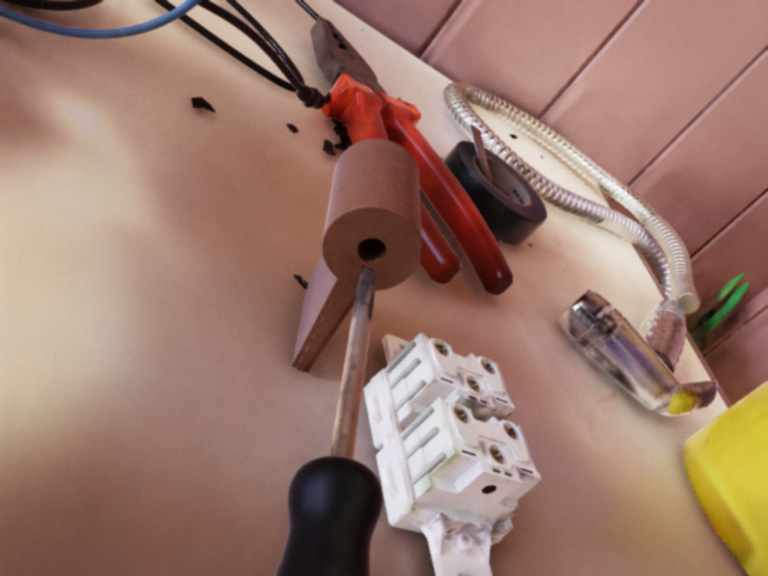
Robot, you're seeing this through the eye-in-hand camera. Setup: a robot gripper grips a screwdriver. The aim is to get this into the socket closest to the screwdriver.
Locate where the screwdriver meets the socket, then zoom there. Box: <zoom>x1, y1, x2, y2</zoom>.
<zoom>290, 200, 450, 360</zoom>
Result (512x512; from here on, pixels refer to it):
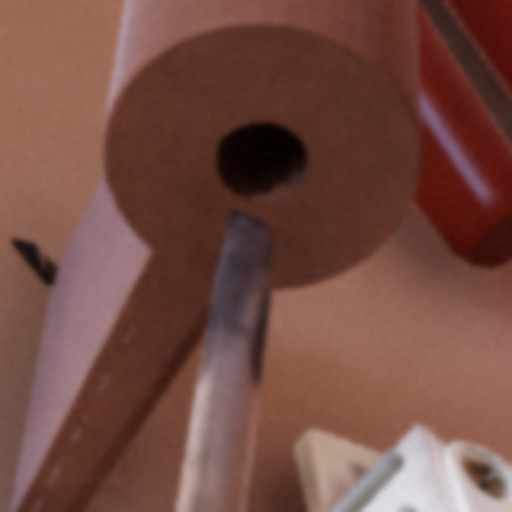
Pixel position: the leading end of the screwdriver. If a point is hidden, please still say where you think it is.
[253, 220]
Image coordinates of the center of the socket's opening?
[262, 162]
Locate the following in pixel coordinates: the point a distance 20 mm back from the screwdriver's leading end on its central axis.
[228, 391]
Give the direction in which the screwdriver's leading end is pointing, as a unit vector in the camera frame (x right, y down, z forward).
[0.08, -0.66, 0.75]
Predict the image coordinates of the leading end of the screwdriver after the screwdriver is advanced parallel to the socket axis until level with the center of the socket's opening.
[257, 166]
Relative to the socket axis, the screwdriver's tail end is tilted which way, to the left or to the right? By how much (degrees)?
3° left
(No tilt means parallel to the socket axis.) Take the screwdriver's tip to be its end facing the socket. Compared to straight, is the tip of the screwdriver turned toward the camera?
Yes
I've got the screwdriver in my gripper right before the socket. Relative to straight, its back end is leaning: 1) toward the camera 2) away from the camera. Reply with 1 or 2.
2
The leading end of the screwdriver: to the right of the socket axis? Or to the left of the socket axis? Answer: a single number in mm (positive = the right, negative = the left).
-0.4
